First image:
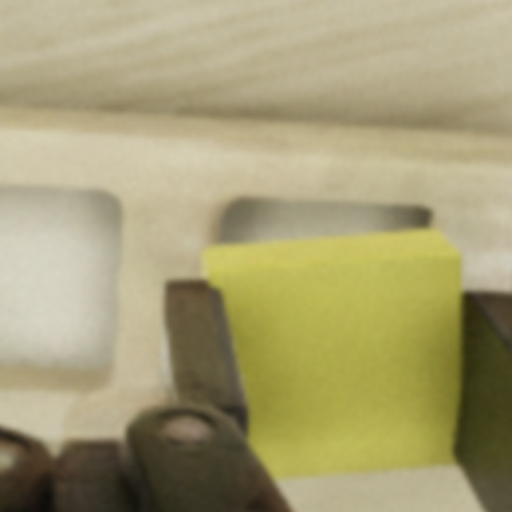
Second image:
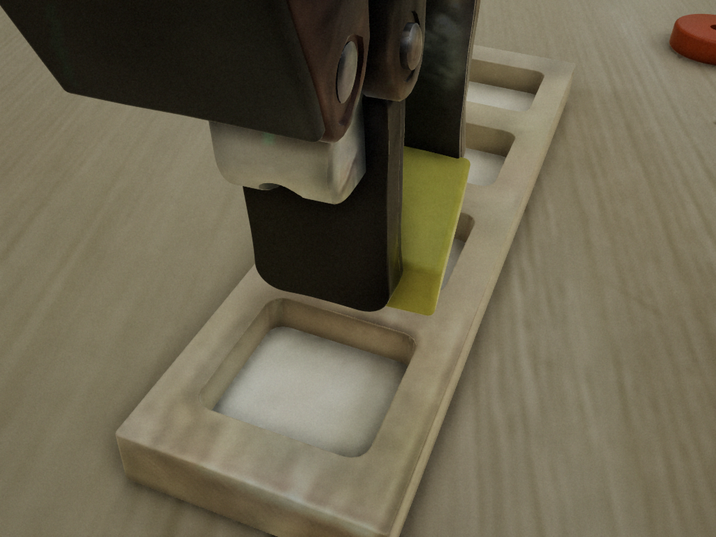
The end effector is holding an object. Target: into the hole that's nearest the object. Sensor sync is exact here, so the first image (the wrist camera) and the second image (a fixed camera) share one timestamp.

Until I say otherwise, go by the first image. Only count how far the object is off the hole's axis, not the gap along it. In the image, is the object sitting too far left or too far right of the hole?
Left
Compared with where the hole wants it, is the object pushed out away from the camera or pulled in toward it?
Pulled in
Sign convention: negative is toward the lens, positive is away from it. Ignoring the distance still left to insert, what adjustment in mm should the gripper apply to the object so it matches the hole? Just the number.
9.9
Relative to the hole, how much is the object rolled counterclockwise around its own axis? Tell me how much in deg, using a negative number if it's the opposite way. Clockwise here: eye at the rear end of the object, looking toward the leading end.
7
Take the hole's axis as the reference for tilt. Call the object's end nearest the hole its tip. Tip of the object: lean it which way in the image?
Right
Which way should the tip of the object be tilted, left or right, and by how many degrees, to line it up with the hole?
Right, 4 degrees
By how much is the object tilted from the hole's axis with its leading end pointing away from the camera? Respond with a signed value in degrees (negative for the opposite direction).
1
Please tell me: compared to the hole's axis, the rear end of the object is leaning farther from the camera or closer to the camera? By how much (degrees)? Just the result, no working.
closer, 1°
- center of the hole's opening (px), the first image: [323, 307]
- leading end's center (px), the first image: [323, 339]
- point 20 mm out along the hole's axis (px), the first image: [339, 361]
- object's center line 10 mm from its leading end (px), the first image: [338, 369]
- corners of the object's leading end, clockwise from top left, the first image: [200, 245], [439, 226], [441, 430], [212, 448]
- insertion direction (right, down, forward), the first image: [0.04, -0.30, 0.95]
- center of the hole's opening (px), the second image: [312, 368]
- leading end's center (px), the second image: [368, 239]
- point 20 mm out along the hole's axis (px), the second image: [312, 295]
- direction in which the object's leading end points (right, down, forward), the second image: [-0.06, 0.73, 0.69]
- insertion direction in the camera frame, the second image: [-0.04, 0.78, 0.63]
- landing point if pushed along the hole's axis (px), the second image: [360, 365]
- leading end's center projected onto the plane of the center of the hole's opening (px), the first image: [298, 254]
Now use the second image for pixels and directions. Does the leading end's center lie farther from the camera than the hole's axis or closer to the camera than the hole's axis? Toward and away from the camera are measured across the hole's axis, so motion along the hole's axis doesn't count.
farther
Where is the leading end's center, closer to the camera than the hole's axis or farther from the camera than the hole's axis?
farther
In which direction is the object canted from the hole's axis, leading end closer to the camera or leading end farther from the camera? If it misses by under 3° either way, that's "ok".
farther
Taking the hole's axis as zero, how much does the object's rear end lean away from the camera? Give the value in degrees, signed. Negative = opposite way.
-5
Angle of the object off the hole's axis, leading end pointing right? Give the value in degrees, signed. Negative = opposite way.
-1
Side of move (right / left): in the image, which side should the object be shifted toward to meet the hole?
Left
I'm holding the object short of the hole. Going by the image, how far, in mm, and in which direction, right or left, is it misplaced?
9.9 mm, right
